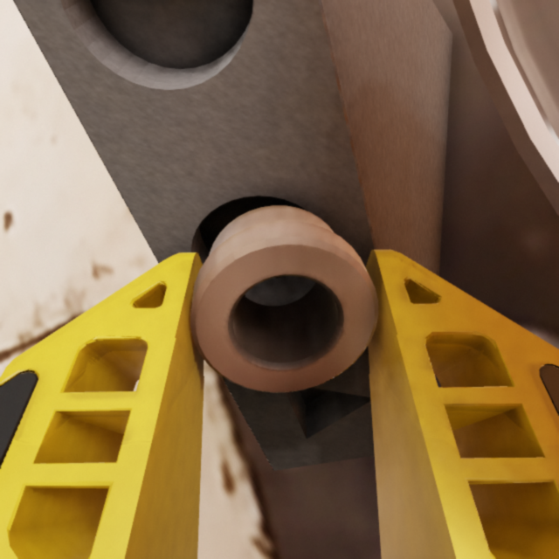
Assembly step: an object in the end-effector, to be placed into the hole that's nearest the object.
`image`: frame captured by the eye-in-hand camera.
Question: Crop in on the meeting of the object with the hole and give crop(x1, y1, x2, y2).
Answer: crop(80, 80, 400, 400)
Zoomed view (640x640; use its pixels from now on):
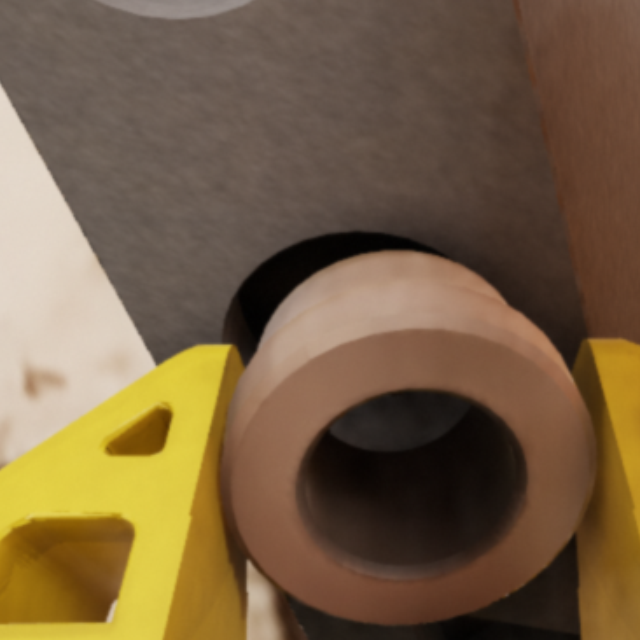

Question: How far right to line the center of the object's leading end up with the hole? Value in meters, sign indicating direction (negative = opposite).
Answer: -0.0032

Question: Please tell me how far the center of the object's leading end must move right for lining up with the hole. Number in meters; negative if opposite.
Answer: -0.0032

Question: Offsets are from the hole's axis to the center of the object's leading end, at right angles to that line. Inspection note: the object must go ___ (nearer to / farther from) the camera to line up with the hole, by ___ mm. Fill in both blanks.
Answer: Farther from, 2.8 mm

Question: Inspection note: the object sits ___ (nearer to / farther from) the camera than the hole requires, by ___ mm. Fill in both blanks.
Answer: Nearer to, 2.8 mm

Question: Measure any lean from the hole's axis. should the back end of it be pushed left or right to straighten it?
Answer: left

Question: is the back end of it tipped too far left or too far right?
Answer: right

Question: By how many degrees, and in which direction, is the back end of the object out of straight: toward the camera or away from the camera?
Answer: 8°, toward the camera

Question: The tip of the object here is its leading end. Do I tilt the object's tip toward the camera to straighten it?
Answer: Yes.
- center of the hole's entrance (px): (363, 356)
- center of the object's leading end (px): (391, 372)
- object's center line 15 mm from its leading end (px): (404, 447)
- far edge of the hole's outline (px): (358, 462)
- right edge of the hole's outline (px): (503, 364)
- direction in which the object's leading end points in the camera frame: [-0.10, -0.50, 0.86]
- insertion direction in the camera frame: [0.02, -0.62, 0.79]
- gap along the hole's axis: 0.0065 m
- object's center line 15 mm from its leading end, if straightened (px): (387, 464)
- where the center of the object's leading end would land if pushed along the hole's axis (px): (392, 338)
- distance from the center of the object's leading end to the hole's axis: 0.0043 m
